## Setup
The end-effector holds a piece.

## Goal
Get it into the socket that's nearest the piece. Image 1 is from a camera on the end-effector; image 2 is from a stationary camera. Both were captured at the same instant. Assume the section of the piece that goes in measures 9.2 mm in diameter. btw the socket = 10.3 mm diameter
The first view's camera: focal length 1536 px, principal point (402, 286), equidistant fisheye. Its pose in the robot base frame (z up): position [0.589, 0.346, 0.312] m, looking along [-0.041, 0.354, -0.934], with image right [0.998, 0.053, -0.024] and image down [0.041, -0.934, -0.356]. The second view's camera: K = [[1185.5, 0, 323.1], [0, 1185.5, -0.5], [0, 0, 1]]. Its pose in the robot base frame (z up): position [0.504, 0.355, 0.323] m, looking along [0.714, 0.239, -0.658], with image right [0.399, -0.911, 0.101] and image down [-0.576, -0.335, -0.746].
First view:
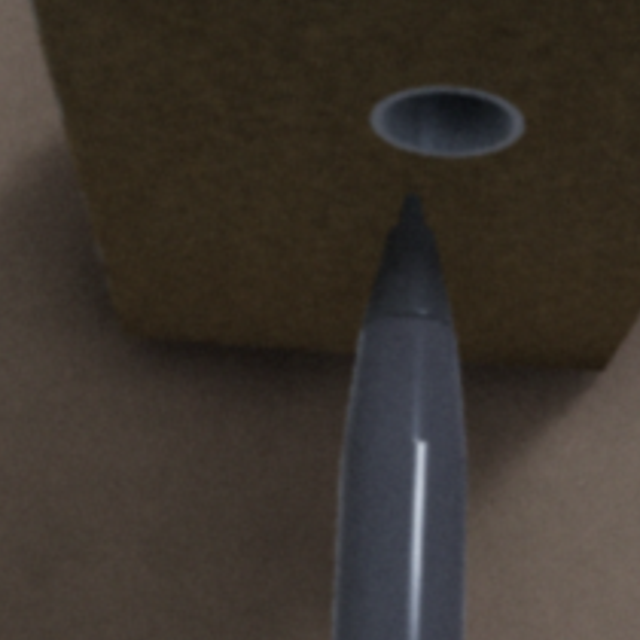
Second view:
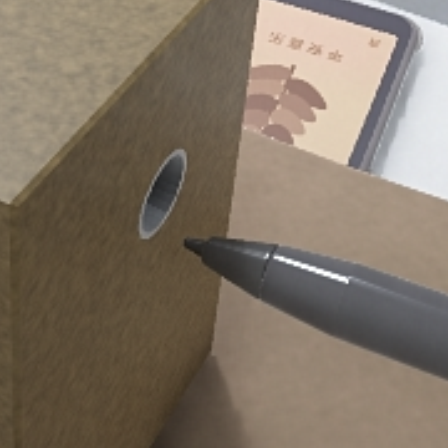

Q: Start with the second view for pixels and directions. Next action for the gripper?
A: Swing the piece's tail end 3° down in the image and 2° farther from the camera, pivoting on its leading end. Move the piece 4.3 mm up in the image and 1.8 mm closer to the camera. Then guide it straight in.
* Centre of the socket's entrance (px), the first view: (447, 123)
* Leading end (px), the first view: (412, 193)
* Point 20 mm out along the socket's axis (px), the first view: (435, 369)
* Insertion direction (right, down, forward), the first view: [0.05, -0.93, 0.35]
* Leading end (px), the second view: (183, 241)
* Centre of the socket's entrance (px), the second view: (163, 193)
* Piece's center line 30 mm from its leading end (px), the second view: (411, 323)
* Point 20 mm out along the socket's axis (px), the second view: (309, 255)
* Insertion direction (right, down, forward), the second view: [-0.91, -0.33, 0.24]
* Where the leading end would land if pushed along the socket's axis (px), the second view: (152, 228)
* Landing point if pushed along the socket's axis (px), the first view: (415, 144)

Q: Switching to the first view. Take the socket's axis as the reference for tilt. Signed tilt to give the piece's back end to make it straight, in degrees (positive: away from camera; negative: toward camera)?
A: +4°
